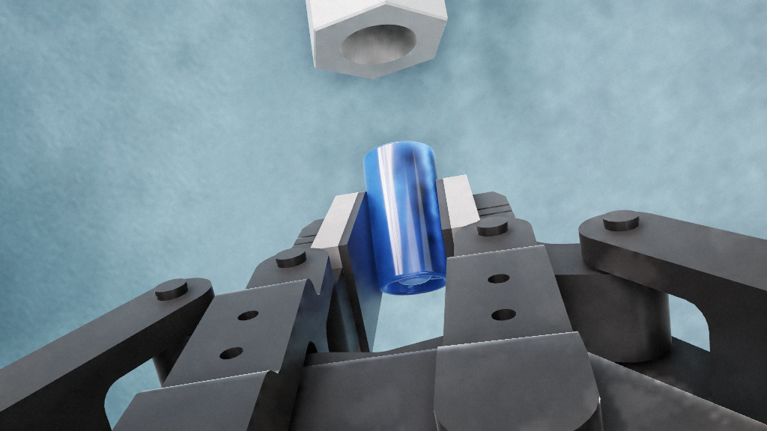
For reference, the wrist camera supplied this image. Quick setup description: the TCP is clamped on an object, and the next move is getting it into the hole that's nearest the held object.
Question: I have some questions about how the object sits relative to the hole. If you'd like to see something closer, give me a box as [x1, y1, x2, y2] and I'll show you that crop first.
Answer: [200, 0, 610, 410]
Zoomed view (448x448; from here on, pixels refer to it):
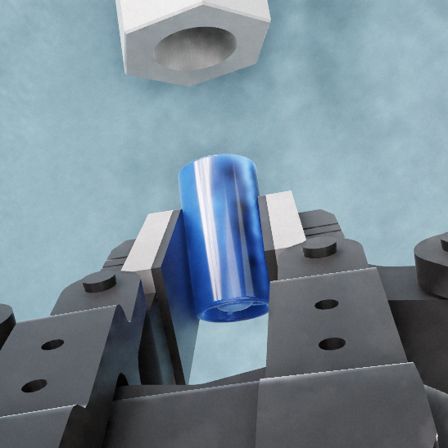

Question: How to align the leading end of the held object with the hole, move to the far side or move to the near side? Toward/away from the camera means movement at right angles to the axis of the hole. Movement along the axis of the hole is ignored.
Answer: Far side

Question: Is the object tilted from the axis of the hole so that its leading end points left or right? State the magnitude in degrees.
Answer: 1 degree right

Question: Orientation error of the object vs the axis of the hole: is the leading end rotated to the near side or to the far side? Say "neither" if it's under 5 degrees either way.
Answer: Far side

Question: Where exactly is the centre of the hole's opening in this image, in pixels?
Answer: (195, 49)

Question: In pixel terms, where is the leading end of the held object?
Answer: (217, 172)

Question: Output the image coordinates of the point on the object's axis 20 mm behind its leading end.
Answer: (229, 262)

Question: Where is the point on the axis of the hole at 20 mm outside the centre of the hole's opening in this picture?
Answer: (208, 131)

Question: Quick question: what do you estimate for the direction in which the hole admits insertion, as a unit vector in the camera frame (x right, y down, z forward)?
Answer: [-0.14, -0.96, 0.26]

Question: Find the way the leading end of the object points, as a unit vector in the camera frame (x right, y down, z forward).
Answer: [-0.11, -0.92, 0.37]

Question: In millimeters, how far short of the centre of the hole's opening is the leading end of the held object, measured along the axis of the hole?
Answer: 31.4 mm

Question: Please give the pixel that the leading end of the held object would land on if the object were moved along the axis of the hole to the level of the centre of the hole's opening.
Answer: (195, 38)

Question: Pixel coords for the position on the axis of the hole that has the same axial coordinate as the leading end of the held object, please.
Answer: (216, 180)
